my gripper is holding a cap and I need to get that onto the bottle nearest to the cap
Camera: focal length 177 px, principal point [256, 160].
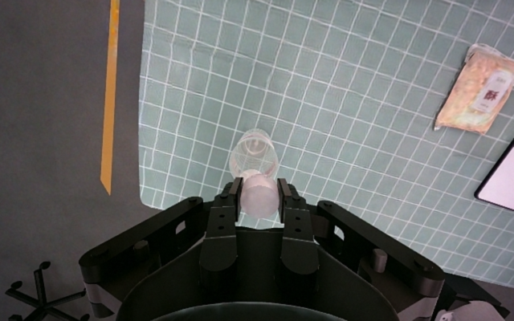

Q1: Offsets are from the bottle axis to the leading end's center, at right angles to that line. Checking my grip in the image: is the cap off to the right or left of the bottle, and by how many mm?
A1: Right, 8.0 mm
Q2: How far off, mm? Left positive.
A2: -8.0 mm
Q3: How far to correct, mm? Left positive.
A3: 8.0 mm
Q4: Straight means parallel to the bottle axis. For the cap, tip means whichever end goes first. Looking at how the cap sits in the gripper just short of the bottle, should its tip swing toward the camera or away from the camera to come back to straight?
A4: Its tip should swing 4° away from the camera.
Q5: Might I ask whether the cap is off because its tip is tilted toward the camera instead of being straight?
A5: Yes
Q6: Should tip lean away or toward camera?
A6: away
